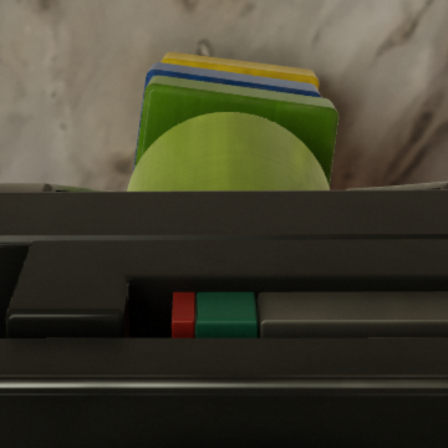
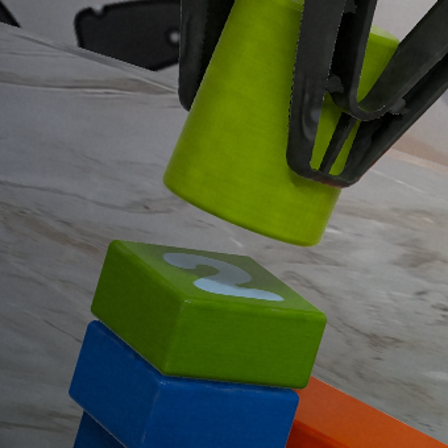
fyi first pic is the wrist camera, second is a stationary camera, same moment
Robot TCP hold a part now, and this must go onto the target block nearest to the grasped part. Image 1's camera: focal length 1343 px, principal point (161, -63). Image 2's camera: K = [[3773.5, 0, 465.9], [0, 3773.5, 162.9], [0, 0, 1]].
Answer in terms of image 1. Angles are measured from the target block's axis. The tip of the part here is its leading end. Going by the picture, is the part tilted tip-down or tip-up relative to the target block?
tip-up
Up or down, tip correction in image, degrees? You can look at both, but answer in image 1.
Down 8.5°
